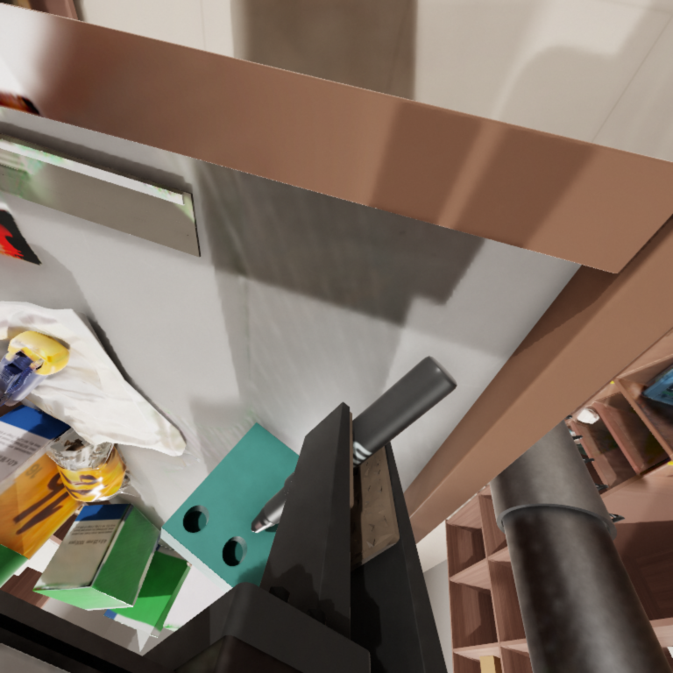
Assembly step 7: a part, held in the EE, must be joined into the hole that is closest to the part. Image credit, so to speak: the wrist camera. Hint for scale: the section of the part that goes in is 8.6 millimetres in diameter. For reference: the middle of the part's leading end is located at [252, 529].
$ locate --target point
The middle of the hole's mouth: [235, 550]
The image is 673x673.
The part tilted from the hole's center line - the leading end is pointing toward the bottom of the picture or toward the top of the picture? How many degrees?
Down, 16°

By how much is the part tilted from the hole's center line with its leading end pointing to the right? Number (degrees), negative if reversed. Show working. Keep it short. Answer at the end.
Leading end at [252, 529]
50 mm back along its center line: [317, 475]
If it were straight, that would be at [280, 501]
The difference has a component of 37.5 px to the right
At about 2.28 px/mm, that's 37.5 / 2.28 = 16.4 mm
Its back end leans asin(16.4 / 50) = 19° that way, so its leading end points to the left
Answer: -19

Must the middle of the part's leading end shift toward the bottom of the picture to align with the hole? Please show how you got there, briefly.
Leading end at [252, 529], hole at [235, 550]
Gap along the axis ≈ 15.1 mm
Pushed straight in, it lands at [245, 535]
Its miss has a component of 16.1 px toward the top of the picture
Scale that way ≈ 2.39 px/mm
Offset = 16.1 / 2.39 = 6.7 mm
Answer: Yes

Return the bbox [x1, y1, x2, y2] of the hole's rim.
[222, 536, 247, 566]

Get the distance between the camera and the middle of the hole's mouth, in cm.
18.7 cm

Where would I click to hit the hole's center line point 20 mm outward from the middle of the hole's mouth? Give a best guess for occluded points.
[242, 543]

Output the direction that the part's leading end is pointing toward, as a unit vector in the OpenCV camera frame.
[-0.67, 0.69, 0.28]

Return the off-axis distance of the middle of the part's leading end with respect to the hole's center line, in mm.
7.8 mm
